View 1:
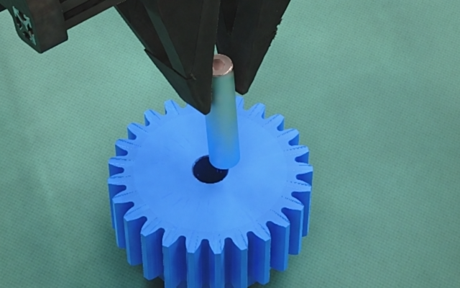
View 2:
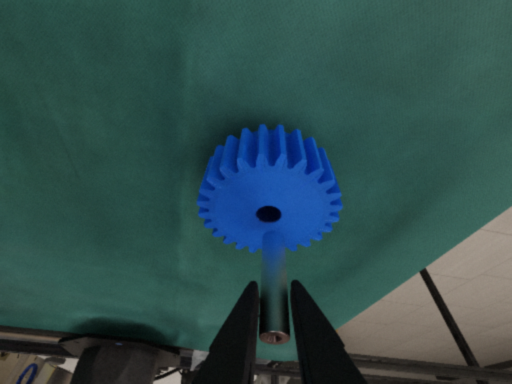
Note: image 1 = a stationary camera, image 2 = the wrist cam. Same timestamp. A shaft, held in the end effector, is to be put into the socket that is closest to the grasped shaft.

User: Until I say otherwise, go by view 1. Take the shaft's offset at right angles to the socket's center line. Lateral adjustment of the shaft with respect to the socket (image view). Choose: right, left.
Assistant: Left
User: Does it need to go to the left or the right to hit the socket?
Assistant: left
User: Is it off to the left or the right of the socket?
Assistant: right
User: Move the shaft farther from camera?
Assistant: Yes
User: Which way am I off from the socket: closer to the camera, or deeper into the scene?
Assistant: Closer to the camera.
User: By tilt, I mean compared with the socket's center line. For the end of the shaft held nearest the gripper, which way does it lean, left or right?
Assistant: left
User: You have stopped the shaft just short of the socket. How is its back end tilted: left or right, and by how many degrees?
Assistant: Left, 3.3°
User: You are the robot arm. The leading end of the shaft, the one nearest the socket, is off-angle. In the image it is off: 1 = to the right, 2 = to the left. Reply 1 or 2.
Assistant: 1
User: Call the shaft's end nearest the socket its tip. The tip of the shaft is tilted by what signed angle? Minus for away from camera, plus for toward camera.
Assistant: +3.5°
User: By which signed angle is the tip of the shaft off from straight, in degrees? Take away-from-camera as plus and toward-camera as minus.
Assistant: -3.5°
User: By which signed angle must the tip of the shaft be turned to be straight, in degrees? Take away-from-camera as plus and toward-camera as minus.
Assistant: +3.5°
